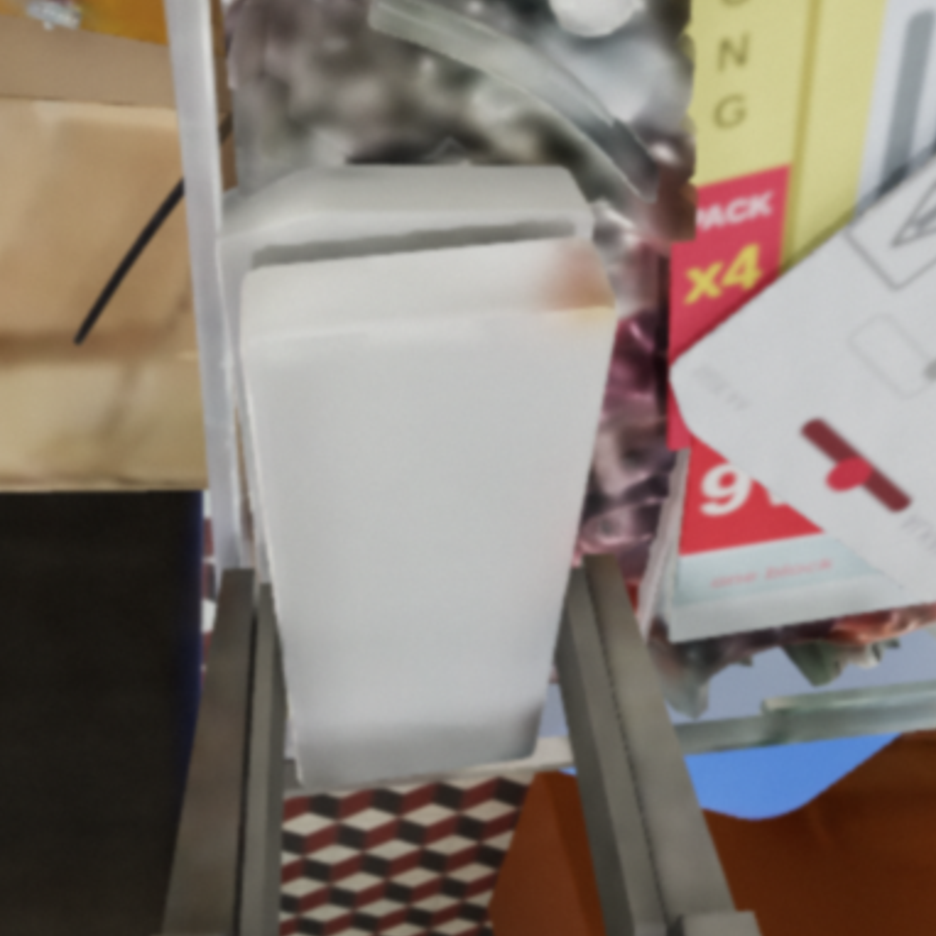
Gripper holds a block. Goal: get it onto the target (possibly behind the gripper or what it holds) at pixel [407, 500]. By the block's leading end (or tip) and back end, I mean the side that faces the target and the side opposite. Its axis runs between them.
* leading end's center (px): (415, 533)
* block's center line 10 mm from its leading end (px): (429, 598)
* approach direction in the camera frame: [-0.13, -0.61, 0.79]
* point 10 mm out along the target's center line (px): (420, 555)
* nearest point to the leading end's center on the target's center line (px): (414, 533)
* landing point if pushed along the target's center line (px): (407, 499)
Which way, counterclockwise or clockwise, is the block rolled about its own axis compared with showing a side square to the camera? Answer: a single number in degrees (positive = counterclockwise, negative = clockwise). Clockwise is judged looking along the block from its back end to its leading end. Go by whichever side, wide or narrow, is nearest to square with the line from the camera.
-9
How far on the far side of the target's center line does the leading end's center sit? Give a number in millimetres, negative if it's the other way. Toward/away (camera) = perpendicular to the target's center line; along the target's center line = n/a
0.0
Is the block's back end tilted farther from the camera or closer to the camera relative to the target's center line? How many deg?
4° farther
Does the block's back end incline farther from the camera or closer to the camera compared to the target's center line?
farther
